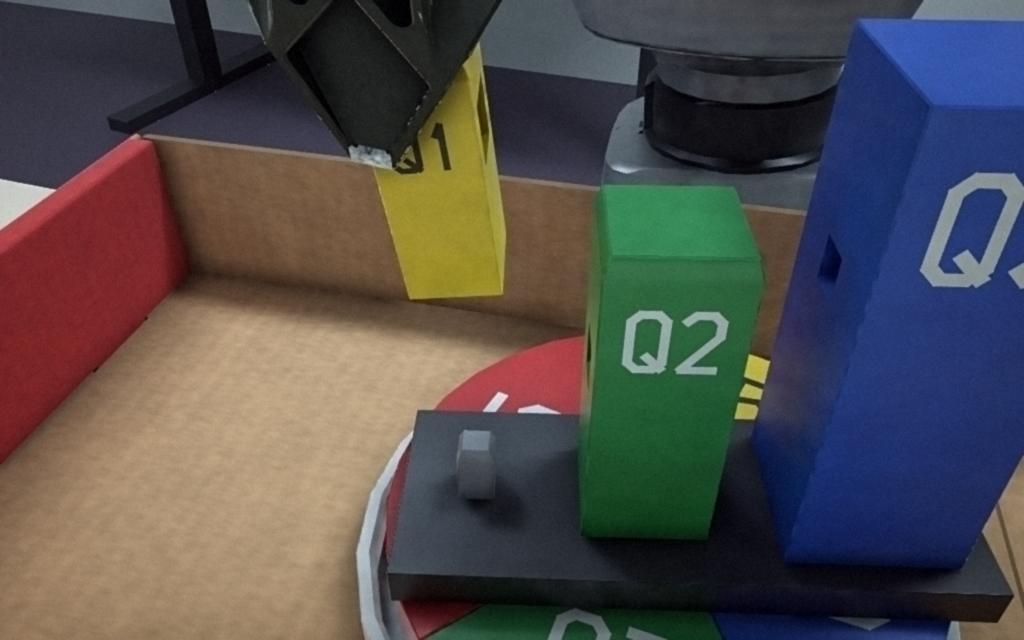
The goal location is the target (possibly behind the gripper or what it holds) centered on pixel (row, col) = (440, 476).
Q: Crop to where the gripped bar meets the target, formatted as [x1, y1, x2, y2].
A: [260, 50, 750, 540]
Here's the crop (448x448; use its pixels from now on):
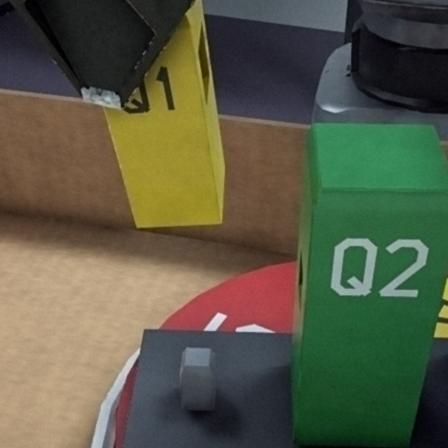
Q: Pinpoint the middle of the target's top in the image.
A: (197, 356)
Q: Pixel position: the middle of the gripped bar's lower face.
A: (182, 197)
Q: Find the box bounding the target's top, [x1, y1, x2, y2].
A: [181, 345, 213, 367]
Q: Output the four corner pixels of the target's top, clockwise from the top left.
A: (184, 345), (213, 346), (211, 367), (181, 367)
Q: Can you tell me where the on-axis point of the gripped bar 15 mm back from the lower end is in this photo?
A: (167, 126)
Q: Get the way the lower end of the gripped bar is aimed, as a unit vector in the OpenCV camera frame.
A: [0.10, 0.68, 0.73]
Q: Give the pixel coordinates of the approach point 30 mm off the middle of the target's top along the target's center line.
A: (192, 232)
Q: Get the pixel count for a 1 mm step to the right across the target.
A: 5.1
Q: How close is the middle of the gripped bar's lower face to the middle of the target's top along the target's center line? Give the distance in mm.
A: 35.7 mm
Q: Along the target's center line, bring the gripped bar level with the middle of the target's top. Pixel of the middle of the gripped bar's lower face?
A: (189, 347)
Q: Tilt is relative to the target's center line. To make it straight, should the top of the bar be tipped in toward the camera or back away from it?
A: It should be tipped 9 degrees back away from the camera.
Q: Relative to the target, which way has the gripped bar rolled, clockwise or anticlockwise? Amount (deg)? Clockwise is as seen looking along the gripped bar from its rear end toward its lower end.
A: 0°
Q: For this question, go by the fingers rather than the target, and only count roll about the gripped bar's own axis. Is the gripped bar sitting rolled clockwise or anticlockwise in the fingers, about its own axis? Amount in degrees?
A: 9° anticlockwise
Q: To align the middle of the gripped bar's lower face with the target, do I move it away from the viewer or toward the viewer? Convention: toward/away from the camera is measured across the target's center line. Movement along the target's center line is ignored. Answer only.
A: Toward
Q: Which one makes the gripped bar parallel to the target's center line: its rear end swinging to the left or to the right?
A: Right
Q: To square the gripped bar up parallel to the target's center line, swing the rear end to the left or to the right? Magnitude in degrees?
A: 6° right
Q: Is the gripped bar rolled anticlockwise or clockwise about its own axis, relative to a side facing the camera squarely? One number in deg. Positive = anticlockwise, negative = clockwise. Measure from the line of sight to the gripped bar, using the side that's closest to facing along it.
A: -12
